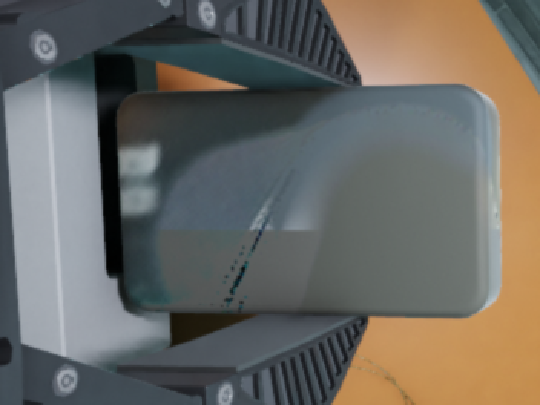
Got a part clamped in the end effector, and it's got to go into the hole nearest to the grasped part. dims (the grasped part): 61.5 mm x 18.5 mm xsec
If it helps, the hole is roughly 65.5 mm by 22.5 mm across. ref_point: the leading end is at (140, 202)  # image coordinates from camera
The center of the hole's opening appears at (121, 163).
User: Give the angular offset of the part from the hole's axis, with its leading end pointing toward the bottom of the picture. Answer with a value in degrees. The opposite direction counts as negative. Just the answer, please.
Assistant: 0
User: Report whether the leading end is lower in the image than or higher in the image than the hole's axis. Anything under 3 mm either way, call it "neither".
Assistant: lower
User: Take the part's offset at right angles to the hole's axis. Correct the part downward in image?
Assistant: No
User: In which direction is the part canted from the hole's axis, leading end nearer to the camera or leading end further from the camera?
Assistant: further
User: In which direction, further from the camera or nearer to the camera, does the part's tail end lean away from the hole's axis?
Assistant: nearer
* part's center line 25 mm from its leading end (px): (220, 202)
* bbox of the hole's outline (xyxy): [92, 39, 146, 280]
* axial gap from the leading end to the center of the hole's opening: 5.4 mm
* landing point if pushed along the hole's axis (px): (120, 203)
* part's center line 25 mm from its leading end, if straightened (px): (232, 202)
